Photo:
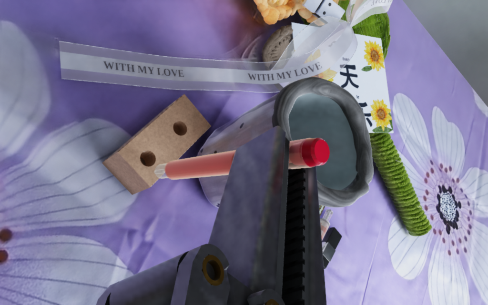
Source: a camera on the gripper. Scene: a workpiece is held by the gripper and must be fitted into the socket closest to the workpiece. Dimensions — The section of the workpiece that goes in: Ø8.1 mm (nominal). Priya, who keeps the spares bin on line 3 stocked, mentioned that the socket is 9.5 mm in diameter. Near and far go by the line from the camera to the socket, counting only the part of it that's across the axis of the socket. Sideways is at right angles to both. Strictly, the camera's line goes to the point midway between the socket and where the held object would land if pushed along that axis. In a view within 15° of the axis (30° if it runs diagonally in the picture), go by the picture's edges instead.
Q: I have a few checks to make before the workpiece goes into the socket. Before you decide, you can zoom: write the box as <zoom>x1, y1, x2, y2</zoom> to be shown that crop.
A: <zoom>110, 130, 210, 230</zoom>
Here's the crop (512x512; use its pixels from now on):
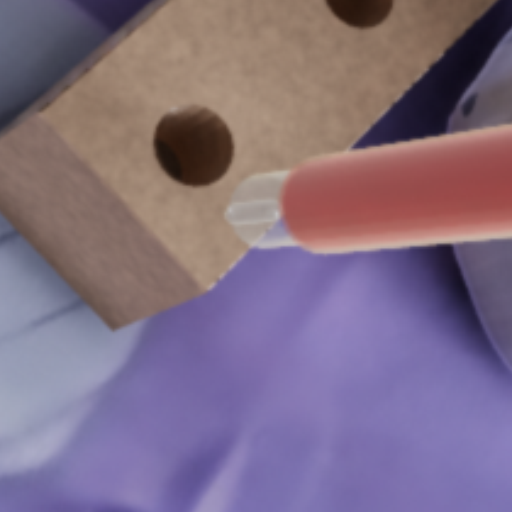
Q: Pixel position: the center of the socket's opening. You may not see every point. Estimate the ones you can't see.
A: (194, 145)
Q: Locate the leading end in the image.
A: (230, 214)
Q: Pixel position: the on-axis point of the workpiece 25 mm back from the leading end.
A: (342, 200)
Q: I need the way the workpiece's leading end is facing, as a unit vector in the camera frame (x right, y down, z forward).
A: [-0.63, 0.10, 0.77]
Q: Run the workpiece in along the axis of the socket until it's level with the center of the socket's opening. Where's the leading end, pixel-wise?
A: (222, 219)
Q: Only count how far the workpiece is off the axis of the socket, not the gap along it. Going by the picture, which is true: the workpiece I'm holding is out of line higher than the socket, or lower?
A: lower
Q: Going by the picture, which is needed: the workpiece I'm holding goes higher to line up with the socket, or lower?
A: higher
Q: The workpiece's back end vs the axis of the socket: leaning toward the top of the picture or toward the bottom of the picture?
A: down
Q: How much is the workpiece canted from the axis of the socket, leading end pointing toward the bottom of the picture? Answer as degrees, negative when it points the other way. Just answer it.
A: -8
